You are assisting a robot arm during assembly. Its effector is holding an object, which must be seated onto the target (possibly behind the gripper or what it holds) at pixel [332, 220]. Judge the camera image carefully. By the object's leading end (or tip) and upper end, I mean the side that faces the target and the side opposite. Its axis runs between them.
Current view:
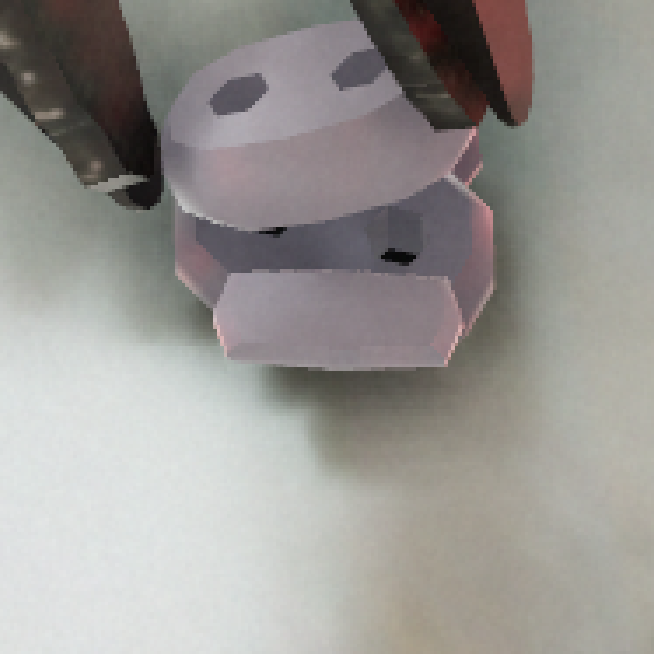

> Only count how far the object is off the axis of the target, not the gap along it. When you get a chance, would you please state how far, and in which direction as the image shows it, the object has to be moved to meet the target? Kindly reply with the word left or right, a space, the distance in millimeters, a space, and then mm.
left 0.7 mm
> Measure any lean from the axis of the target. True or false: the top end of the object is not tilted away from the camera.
False
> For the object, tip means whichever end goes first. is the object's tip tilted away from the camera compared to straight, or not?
no
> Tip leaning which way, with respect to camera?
Toward the camera.
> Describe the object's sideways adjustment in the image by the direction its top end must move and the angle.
Right, 21°
